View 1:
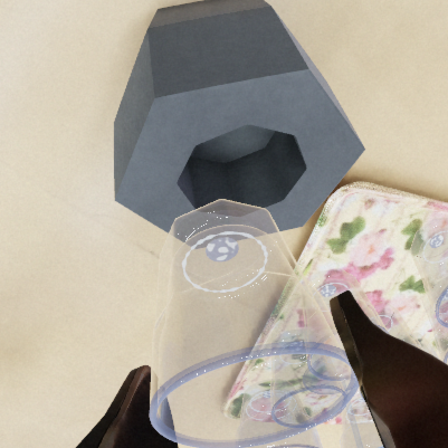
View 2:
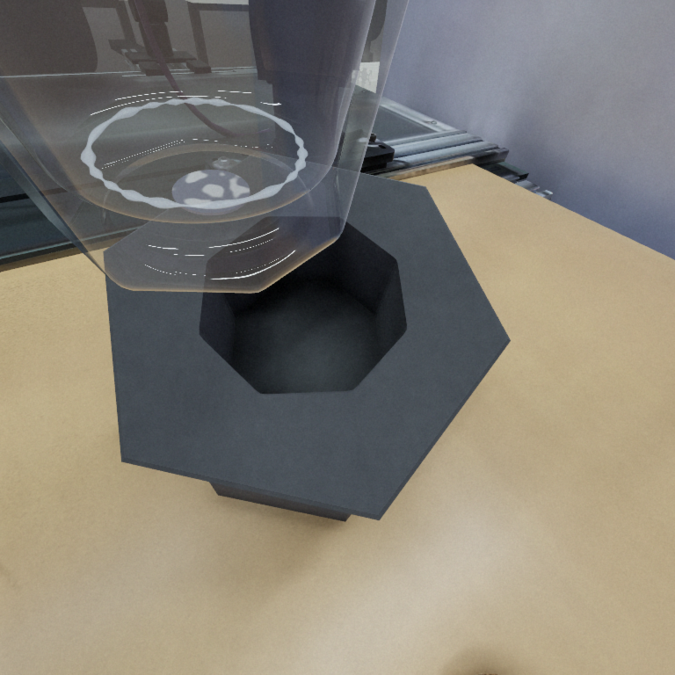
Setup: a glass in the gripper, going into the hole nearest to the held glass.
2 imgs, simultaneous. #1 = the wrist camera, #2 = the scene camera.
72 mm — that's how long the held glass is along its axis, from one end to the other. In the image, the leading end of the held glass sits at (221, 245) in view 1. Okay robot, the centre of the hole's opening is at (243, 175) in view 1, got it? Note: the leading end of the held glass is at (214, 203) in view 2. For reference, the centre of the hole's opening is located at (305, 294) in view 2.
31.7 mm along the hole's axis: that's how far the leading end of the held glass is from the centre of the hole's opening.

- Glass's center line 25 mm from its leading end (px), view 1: (231, 292)
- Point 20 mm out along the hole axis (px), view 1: (253, 210)
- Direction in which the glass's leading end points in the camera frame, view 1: [-0.13, -0.55, 0.82]
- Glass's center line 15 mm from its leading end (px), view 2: (195, 112)
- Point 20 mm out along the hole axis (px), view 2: (303, 249)
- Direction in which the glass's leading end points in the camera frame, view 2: [-0.12, 0.56, 0.82]
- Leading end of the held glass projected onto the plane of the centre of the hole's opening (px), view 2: (246, 290)
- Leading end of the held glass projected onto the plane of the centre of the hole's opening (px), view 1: (208, 186)
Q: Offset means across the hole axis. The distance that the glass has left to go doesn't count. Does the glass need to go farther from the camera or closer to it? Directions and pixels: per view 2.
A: Closer to the camera, by 4.4 mm.
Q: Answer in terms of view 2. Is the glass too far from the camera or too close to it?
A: Too far from the camera, by 4.4 mm.
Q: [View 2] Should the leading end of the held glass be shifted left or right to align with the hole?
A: Right
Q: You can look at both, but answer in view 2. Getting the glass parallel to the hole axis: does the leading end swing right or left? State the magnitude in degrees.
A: 5.6° right
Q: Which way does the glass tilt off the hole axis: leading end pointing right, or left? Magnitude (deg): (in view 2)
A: 5.6° left
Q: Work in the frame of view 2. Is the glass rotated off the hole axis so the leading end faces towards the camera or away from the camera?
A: Towards
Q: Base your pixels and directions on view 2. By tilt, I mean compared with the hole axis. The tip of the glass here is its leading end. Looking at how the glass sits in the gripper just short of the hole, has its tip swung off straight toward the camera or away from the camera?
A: Its tip has swung 10.9° toward the camera.
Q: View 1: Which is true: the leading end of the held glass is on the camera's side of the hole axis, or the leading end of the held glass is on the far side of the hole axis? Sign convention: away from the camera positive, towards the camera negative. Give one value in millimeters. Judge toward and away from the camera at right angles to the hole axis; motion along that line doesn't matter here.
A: 1.7
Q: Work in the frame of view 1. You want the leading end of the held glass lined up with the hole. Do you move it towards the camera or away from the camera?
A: Towards
